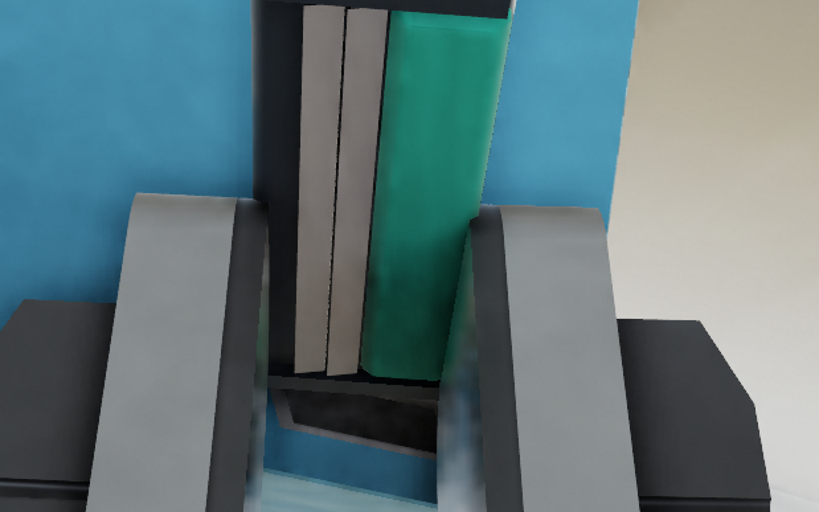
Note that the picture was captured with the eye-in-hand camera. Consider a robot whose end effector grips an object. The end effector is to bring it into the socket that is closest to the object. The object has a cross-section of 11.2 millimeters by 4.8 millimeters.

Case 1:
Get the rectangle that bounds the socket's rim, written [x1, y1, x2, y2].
[284, 324, 498, 462]
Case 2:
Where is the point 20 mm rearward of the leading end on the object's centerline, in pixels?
[368, 176]
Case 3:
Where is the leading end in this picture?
[353, 359]
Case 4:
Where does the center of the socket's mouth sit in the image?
[393, 390]
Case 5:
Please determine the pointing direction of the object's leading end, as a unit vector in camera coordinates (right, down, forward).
[-0.05, 0.55, 0.83]
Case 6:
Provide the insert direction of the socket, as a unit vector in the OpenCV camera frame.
[-0.18, 0.35, 0.92]
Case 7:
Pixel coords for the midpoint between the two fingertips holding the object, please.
[357, 418]
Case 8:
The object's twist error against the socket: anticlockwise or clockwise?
The twist error is anticlockwise.
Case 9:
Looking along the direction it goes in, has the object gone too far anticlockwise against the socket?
Yes
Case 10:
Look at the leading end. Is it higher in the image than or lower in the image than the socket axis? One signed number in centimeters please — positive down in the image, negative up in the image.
-0.06
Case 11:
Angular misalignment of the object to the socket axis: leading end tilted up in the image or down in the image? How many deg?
13 deg down
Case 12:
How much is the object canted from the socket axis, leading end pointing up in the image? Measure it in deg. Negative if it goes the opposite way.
-13
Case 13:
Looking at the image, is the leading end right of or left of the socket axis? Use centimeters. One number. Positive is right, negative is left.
-0.33
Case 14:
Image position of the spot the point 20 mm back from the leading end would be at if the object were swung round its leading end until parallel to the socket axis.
[422, 261]
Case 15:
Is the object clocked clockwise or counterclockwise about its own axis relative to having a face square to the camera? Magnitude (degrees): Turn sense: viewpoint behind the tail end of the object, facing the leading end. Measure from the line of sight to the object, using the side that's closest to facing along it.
0 deg
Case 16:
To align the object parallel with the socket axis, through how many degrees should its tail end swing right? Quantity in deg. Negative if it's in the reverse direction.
7
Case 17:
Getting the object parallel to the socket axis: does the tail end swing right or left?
Right
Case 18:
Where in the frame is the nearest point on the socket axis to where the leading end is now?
[409, 371]
